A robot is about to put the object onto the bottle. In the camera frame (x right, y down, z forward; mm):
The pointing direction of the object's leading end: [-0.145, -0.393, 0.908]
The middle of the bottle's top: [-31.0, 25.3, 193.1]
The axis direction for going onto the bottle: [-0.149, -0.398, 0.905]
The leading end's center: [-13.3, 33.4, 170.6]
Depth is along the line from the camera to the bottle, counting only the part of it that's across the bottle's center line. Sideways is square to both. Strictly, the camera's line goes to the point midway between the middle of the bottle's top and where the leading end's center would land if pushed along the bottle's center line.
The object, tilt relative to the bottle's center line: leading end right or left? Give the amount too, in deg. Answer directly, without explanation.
0°

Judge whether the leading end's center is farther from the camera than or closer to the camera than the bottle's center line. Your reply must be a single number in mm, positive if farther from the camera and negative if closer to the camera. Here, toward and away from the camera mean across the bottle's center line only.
-1.5

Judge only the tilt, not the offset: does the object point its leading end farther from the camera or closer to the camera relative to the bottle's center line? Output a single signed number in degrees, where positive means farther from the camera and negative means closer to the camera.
0

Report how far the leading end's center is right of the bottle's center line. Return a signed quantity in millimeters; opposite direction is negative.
14.0
